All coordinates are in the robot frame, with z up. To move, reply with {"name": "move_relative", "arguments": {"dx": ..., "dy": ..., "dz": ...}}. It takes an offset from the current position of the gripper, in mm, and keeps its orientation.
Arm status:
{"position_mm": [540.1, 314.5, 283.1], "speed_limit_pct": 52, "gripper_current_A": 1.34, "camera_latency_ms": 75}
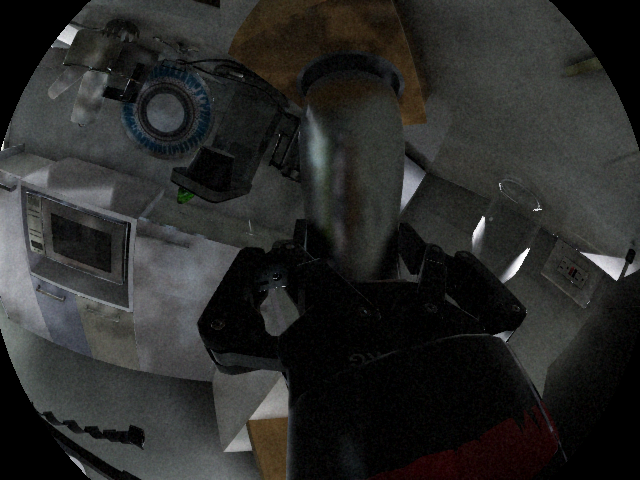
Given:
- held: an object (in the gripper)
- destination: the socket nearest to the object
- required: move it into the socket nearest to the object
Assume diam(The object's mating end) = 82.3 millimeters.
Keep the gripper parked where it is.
{"name": "move_relative", "arguments": {"dx": 0.0, "dy": 0.0, "dz": 0.0}}
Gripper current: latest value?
1.34 A
